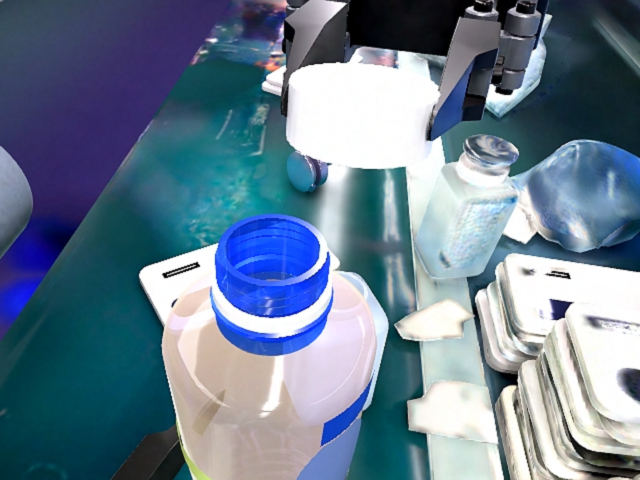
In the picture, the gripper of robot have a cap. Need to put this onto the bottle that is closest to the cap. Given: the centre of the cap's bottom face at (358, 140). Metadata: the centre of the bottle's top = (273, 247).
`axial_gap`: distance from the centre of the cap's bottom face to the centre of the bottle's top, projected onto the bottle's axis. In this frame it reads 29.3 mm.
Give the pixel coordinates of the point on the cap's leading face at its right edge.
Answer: (430, 146)
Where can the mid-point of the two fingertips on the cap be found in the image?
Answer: (353, 118)
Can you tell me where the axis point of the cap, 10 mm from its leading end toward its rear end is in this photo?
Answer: (363, 101)
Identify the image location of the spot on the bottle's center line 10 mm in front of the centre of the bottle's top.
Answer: (273, 218)
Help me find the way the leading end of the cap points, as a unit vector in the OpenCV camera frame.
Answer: [-0.07, 0.86, 0.51]
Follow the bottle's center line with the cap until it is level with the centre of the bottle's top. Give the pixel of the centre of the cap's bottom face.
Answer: (346, 229)
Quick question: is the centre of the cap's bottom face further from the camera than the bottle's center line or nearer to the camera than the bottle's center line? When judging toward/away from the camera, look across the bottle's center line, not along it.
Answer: Further
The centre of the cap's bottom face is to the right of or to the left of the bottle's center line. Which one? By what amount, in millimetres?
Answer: 20 mm right
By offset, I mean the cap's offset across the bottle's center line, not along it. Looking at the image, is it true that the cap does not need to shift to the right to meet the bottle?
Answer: Yes
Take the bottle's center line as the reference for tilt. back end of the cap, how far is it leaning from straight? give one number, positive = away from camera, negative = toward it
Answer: +9°
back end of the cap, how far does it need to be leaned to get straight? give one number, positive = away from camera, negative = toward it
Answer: -9°
